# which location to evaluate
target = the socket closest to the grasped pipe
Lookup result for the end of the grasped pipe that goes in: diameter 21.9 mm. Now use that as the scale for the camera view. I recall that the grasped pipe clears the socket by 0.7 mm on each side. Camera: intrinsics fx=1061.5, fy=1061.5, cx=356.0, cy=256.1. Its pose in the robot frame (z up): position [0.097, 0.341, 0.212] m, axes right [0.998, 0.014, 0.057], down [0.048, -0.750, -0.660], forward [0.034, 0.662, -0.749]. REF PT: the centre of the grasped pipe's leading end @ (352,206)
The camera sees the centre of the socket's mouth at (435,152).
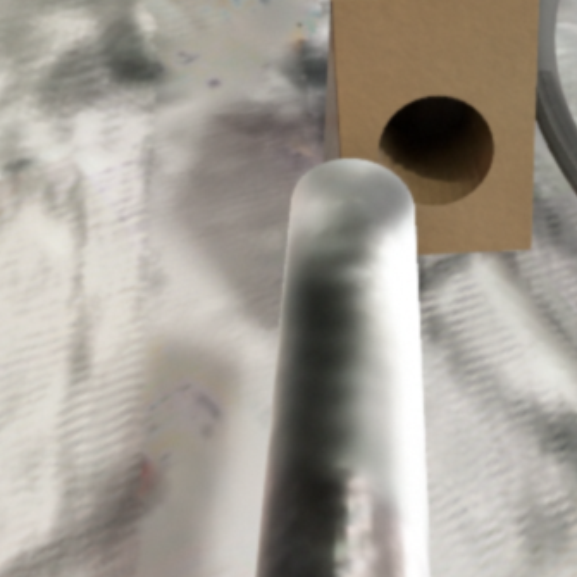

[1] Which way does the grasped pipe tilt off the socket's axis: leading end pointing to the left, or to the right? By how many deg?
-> right, 3 degrees
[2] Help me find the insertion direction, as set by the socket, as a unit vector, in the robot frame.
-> [0.00, 0.93, -0.36]
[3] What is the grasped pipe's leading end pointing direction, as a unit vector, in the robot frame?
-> [0.01, 0.99, -0.13]
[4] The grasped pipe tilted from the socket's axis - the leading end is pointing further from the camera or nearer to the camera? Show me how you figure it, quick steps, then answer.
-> If it were straight, the grasped pipe would be seen about 25° from end-on
It's seen about 38° from end-on
Its tail end leans 38 - 25 = 13° further from the camera, so its leading end points nearer to the camera
=> nearer
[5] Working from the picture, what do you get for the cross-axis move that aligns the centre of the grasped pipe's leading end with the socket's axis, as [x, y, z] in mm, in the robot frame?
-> [16.6, 0.2, 0.4]
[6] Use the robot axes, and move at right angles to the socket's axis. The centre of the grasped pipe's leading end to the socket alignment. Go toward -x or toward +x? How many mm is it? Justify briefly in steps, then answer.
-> Move to the right ≈ 16.4 mm, along [0.98, 0.06, 0.16]
Move further from the camera ≈ 2.4 mm, along [0.17, -0.36, -0.92]
x: 16.4 × 0.98 + 2.4 × 0.17 = 16.5 mm
=> +x, 16.5 mm
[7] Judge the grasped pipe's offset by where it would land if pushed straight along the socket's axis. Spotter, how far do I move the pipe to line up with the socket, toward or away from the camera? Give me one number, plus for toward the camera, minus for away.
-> -2.4 mm
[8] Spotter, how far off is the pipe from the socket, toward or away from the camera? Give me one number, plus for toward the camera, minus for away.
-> +2.4 mm
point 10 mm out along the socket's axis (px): (439,171)
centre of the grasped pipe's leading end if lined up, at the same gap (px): (447,208)
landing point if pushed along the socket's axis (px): (352,150)
